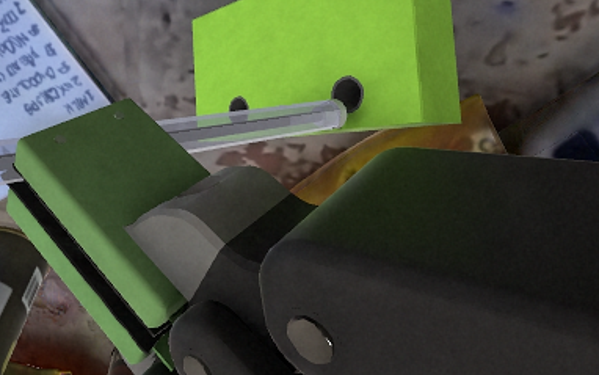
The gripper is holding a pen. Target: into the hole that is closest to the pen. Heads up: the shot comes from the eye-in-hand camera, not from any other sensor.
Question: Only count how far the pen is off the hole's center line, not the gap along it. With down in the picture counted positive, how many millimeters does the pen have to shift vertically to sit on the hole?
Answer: -5.1 mm

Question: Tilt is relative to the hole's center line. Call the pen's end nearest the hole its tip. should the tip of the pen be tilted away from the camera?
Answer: yes

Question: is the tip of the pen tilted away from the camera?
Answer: no

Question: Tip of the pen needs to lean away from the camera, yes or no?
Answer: Yes

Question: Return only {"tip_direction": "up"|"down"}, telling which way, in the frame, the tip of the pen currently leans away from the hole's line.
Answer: {"tip_direction": "up"}

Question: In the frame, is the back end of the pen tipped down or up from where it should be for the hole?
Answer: down

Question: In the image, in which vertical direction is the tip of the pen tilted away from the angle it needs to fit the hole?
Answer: Up
